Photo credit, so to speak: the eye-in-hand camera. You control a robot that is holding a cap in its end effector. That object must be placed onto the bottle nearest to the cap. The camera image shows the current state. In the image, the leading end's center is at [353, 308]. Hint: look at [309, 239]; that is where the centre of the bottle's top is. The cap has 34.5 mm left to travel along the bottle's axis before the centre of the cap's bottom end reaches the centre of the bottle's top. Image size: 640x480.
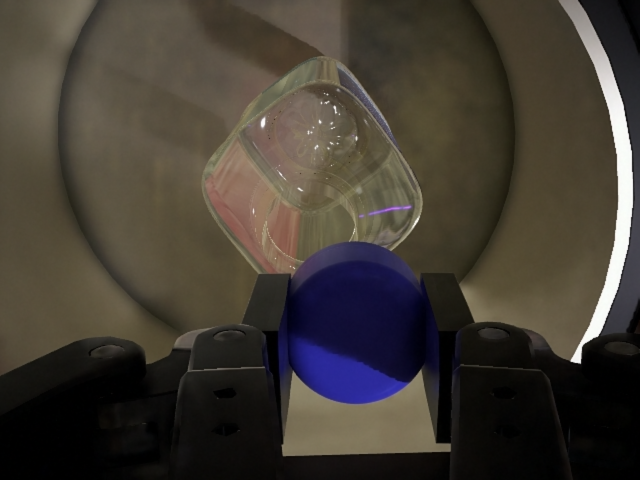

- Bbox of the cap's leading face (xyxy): [284, 241, 423, 373]
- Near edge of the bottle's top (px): [308, 192]
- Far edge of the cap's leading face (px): [354, 374]
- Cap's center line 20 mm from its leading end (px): [357, 340]
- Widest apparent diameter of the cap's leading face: 139 px
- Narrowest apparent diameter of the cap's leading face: 132 px
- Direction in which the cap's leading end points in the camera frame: [0.01, -0.22, 0.97]
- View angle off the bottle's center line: 17.7°
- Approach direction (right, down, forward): [0.00, -0.30, 0.95]
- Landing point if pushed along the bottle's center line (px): [349, 258]
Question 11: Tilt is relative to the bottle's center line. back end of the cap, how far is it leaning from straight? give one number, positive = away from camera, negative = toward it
-4.9°
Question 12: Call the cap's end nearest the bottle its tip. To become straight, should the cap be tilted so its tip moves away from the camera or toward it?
It should be tilted so its tip moves toward the camera.
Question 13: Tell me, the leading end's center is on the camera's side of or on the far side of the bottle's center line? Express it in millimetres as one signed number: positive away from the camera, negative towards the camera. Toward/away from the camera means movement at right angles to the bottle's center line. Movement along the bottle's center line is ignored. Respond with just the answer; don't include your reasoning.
5.4
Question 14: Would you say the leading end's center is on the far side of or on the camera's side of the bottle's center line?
Far side
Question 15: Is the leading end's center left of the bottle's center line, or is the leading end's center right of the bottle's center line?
Right
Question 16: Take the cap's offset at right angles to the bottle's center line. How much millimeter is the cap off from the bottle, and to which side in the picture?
10.4 mm to the right
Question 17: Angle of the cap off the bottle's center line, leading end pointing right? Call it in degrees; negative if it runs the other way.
0.1
